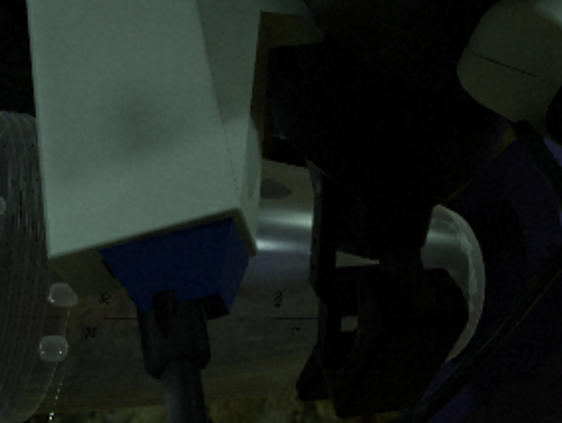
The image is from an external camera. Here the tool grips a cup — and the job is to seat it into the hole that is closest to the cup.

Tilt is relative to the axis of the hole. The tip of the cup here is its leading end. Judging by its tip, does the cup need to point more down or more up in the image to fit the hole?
down
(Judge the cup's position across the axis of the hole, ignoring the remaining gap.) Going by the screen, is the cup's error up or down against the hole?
The error is down on the screen.
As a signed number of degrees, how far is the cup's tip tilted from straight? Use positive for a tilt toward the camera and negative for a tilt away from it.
-7°
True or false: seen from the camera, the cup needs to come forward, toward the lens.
True
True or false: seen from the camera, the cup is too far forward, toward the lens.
False
